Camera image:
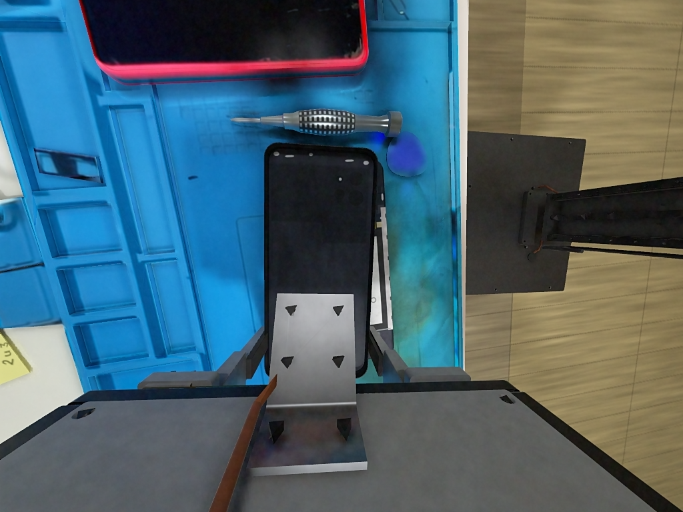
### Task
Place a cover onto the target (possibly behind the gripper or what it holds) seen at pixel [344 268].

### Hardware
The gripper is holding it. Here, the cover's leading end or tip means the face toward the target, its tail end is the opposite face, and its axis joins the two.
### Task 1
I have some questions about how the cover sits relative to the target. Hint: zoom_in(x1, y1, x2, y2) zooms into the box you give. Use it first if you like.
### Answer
zoom_in(190, 90, 540, 440)
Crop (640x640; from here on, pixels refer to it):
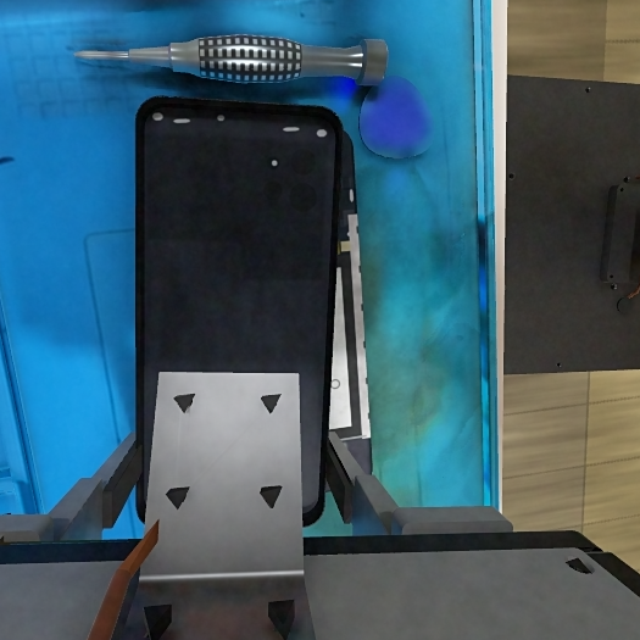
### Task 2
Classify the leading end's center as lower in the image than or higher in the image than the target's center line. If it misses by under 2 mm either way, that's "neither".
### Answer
higher
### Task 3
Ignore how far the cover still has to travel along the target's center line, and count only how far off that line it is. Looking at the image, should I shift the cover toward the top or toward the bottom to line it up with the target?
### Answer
Shift it toward the bottom of the image.
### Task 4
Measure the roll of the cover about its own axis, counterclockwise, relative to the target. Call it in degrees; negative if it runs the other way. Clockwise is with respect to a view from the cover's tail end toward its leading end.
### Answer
-7.5
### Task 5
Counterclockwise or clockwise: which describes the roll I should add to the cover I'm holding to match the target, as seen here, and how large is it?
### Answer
Counterclockwise, 7.5°.
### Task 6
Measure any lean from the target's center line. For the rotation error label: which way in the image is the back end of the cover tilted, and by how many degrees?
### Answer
Left, 3.7°
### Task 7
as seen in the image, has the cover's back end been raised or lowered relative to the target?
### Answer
it's been raised.
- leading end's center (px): (237, 323)
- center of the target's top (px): (282, 326)
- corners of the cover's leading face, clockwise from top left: (147, 110), (333, 121), (315, 509), (147, 510)
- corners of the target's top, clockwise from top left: (170, 134), (353, 124), (375, 485), (217, 512)
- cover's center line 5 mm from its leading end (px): (236, 325)
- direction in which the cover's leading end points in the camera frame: [-0.07, -0.11, 0.99]
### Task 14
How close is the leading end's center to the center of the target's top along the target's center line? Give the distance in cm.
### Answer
Unclear when looking along the axis: about 0 to 1.4 cm. A look from the side would help.
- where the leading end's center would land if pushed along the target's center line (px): (236, 318)
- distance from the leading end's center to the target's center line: 2.0 cm
